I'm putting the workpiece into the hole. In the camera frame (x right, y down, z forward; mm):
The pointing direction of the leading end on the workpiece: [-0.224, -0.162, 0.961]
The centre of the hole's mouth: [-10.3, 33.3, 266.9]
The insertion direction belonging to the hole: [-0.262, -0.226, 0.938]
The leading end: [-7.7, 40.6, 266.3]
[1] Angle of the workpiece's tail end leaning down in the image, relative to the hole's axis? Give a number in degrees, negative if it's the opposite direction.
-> -4

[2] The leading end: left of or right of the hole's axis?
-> Right

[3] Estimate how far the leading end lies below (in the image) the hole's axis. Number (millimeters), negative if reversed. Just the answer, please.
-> +7

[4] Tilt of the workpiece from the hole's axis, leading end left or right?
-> Right
